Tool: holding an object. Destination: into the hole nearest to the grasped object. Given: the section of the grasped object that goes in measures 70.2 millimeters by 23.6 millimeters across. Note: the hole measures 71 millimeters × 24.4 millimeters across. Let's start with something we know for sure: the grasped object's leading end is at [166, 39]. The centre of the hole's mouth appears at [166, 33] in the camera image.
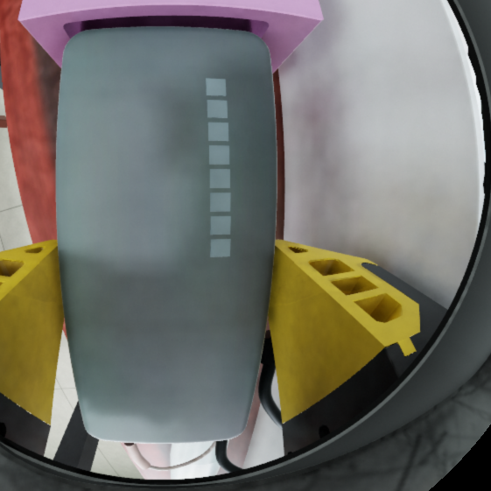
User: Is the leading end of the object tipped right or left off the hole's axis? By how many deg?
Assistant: 1° right
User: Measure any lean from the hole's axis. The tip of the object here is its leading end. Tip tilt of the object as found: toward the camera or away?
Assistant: As found, the tip is tilted 2° toward the camera.
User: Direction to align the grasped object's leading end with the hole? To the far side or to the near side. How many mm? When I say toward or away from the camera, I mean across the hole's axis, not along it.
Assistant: 2 mm to the near side
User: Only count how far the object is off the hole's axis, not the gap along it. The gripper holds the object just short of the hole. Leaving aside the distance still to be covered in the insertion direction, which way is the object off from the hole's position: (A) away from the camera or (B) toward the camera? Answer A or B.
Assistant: A
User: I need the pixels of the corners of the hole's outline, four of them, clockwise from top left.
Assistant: [60, 23], [271, 21], [252, 52], [80, 53]
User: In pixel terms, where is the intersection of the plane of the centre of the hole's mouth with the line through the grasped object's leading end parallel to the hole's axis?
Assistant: [166, 36]
